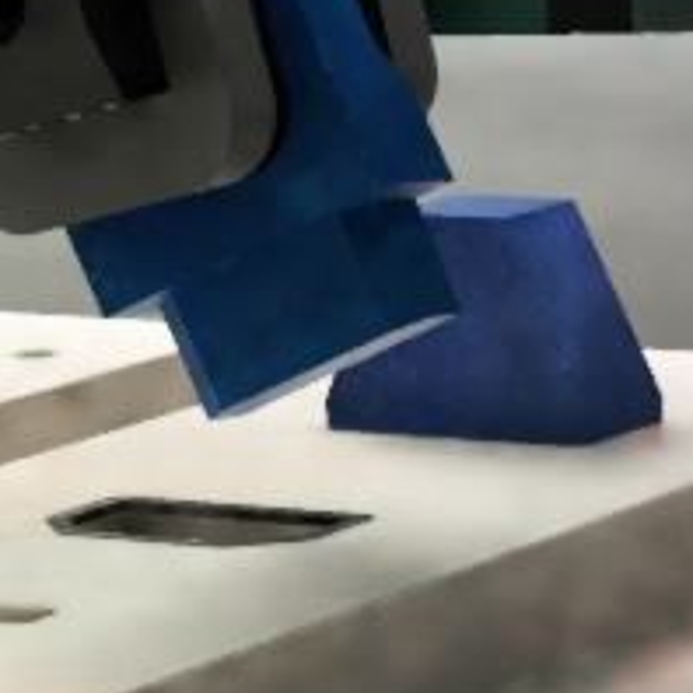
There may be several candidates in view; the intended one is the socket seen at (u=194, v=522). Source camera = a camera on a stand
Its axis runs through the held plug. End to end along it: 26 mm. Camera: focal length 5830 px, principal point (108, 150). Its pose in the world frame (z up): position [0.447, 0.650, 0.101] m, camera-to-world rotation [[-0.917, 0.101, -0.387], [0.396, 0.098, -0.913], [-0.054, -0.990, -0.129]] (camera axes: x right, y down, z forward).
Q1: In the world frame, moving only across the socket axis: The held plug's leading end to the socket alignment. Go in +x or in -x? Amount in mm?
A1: +x, 4.6 mm
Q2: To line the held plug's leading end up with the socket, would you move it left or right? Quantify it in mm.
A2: left, 9.3 mm
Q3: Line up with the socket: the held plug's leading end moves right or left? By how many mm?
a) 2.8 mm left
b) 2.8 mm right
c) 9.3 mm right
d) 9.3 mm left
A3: d
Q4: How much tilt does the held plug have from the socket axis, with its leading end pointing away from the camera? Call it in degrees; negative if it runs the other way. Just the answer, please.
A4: -15
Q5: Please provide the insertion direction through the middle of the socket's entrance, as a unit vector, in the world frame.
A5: [0.00, 0.00, -1.00]
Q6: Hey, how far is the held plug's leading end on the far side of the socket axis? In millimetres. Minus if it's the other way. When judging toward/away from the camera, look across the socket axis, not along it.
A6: -9.4
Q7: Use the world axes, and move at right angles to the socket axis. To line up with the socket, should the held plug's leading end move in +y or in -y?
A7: -y
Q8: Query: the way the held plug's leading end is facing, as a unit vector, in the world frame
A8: [-0.22, 0.36, -0.91]
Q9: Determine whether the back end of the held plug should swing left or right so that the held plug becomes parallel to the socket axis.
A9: right
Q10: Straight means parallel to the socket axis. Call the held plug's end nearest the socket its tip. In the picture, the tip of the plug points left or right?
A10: right
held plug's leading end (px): (329, 370)
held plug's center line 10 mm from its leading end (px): (267, 227)
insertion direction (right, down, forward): [0.05, 0.99, 0.13]
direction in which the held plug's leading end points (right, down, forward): [0.39, 0.91, -0.13]
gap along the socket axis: 11.4 mm
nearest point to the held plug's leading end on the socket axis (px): (185, 353)
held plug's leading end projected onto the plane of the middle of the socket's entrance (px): (337, 544)
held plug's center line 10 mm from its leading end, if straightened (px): (321, 215)
